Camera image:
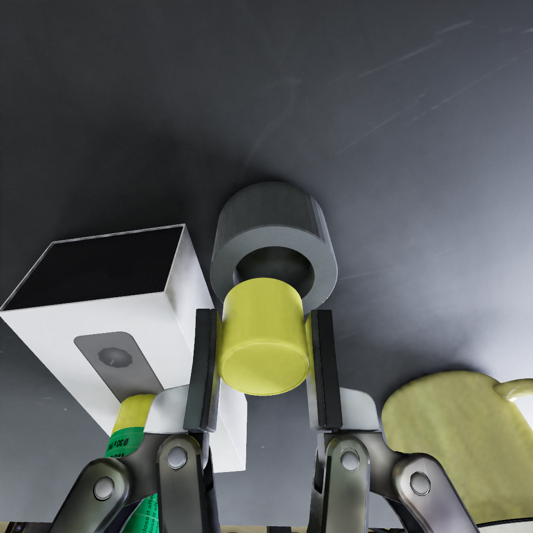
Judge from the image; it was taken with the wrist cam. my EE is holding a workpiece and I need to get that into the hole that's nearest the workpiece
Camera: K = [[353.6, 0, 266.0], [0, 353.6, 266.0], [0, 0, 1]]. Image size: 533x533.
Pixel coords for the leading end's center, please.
(262, 307)
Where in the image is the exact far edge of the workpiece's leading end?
(264, 333)
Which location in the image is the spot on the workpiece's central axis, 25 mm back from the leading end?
(264, 360)
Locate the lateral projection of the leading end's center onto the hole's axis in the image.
(274, 291)
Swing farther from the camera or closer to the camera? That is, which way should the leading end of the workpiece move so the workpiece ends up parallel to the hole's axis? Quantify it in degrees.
closer, 1.2°
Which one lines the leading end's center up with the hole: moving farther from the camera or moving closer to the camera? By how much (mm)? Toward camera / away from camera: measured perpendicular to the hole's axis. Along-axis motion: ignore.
closer, 8.3 mm
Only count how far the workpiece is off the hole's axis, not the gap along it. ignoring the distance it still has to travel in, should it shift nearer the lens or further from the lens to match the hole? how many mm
nearer the lens, 8.3 mm
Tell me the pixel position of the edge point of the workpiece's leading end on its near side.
(261, 277)
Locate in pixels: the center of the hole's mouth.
(273, 279)
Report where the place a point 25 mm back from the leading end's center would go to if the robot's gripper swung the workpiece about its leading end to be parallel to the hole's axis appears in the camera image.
(263, 361)
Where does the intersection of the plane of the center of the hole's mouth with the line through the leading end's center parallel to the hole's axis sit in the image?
(262, 295)
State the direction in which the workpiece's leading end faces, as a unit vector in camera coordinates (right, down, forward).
[-0.02, -0.61, 0.79]
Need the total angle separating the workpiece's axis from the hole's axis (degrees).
1.2°
